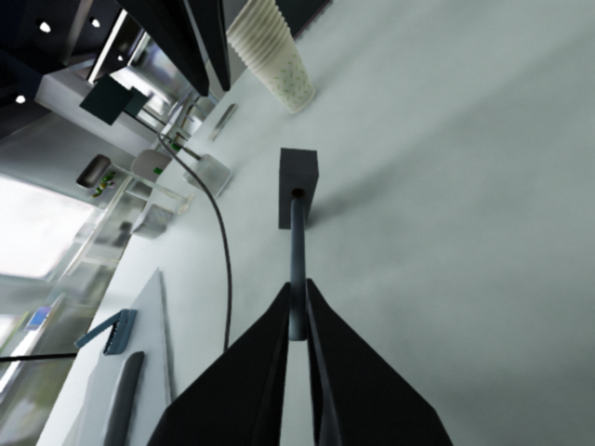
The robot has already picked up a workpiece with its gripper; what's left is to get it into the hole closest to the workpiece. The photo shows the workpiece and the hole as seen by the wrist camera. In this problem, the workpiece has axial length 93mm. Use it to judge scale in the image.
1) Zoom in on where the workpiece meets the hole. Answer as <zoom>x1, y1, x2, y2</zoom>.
<zoom>260, 170, 360, 270</zoom>
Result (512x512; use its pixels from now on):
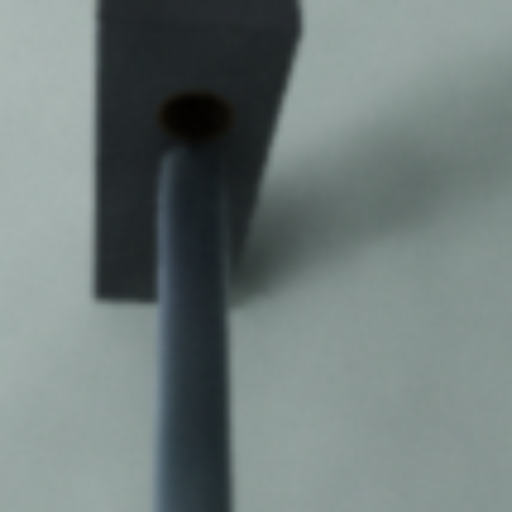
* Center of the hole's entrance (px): (195, 116)
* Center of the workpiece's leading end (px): (192, 160)
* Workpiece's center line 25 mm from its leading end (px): (192, 296)
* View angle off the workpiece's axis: 49 degrees
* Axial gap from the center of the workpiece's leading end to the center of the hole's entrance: 0.17 cm
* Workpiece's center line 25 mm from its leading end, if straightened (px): (193, 300)
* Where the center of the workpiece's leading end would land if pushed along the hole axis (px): (192, 152)
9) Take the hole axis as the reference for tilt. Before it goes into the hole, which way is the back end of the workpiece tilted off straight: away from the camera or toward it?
The back end is tilted 3° toward the camera.
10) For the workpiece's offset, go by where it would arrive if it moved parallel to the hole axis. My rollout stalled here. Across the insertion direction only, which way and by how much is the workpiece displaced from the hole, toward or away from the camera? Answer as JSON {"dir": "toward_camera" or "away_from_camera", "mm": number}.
{"dir": "away_from_camera", "mm": 8.5}
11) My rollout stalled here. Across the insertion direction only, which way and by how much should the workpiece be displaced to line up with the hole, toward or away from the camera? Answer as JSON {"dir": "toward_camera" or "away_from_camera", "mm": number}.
{"dir": "toward_camera", "mm": 8.5}
